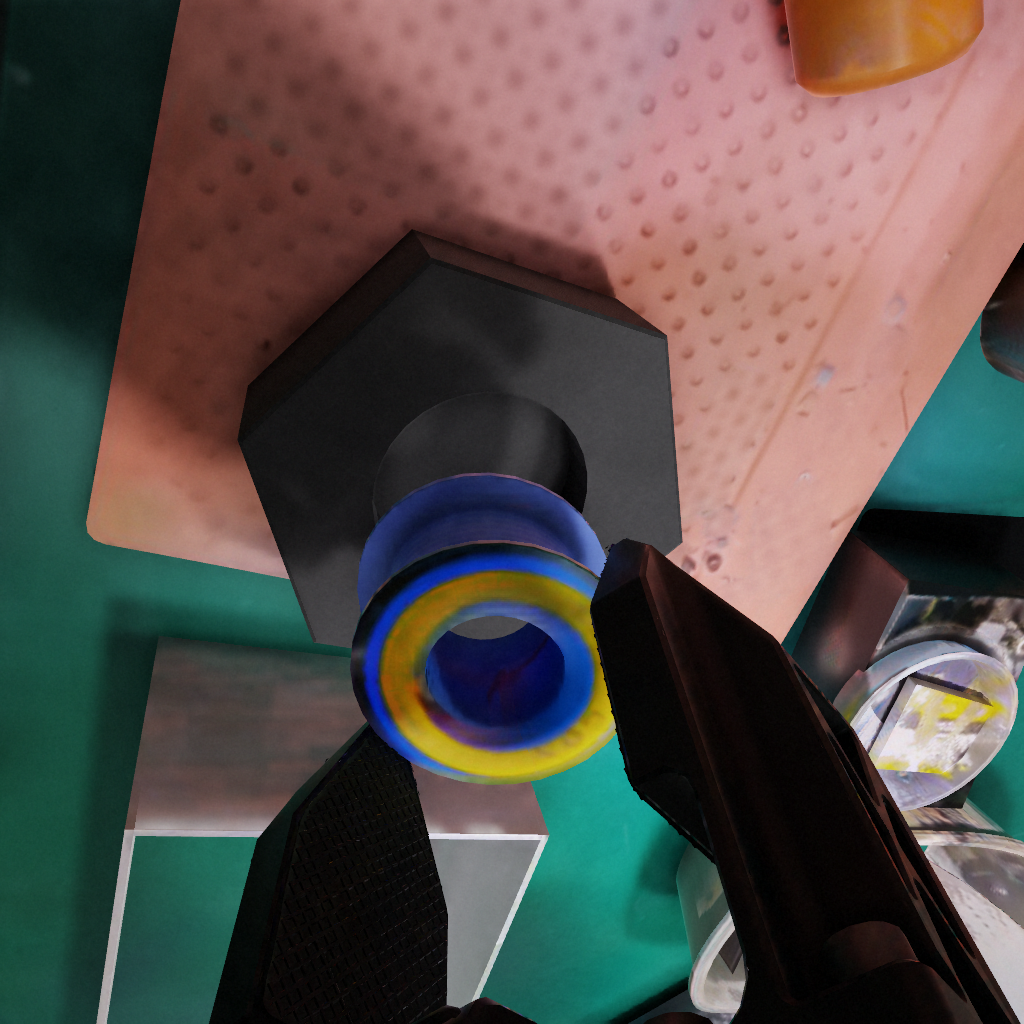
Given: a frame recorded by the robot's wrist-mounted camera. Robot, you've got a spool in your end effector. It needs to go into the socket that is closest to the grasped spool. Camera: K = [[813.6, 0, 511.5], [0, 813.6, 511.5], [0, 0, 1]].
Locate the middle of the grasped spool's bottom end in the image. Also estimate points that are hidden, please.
[483, 588]
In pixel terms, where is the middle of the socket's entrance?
[482, 497]
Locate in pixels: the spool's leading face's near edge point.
[442, 477]
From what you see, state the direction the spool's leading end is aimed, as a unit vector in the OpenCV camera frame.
[0.01, -0.46, 0.89]
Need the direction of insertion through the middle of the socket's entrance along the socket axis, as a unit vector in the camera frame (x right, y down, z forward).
[-0.21, -0.46, 0.86]
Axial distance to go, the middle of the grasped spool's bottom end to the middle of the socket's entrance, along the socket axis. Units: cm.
2.8 cm
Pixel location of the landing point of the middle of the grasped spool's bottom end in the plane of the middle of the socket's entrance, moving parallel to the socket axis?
[457, 512]
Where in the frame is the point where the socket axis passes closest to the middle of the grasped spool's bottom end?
[512, 571]
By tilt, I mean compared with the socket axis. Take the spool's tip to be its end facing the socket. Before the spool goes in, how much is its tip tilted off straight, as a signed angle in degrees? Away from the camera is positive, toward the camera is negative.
+4.6°
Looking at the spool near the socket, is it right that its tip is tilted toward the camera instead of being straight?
No
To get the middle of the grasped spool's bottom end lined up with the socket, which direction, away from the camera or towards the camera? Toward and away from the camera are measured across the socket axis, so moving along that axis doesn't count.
Towards
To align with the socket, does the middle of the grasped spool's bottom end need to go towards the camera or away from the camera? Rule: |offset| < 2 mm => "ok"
ok
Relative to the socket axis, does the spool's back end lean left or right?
Left
